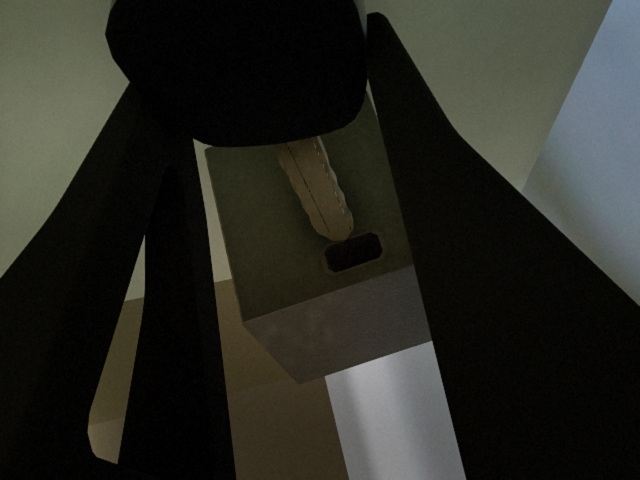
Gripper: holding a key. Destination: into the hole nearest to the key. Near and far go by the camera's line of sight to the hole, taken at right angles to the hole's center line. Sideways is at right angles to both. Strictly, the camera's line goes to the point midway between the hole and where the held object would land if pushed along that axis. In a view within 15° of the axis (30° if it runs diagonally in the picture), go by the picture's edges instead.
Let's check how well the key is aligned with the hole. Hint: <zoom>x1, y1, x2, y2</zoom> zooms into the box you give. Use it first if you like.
<zoom>280, 150, 430, 300</zoom>
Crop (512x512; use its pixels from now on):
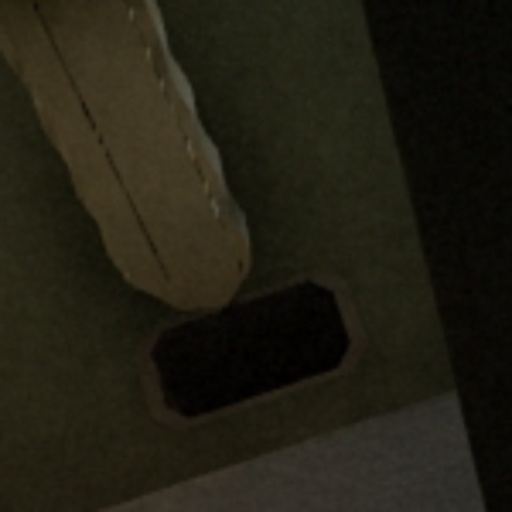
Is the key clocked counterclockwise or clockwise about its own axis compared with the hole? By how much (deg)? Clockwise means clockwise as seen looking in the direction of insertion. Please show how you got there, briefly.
Across its leading end, its midline runs from (168,300) to (241,292)
Matched to the hole, that would run from (169,308) to (239,284)
So it's rolled about 14° clockwise
=> Clockwise, 14°
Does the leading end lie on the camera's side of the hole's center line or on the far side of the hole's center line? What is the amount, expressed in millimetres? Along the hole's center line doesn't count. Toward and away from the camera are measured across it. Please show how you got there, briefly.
Leading end at (204,296), hole at (249,349)
Gap along the axis ≈ 4.7 mm
Pushed straight in, it lands at (220,330)
Its miss has a component of 28.6 px away from the camera
Scale that way ≈ 14.44 px/mm
Offset = 28.6 / 14.44 = 2.0 mm
=> Far side, 2.0 mm
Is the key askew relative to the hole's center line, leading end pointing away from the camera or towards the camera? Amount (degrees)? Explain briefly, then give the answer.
If it were straight, the key would be seen about 29° from end-on
It's seen about 31° from end-on
Its tail end leans 31 - 29 = 2° away from the camera, so its leading end points towards the camera
=> Towards, 2°
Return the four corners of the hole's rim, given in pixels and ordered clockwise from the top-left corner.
(145,336), (326,274), (356,361), (171,425)
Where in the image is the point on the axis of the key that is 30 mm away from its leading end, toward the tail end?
(72,10)
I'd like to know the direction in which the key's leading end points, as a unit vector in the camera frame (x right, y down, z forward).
[0.24, 0.47, 0.85]
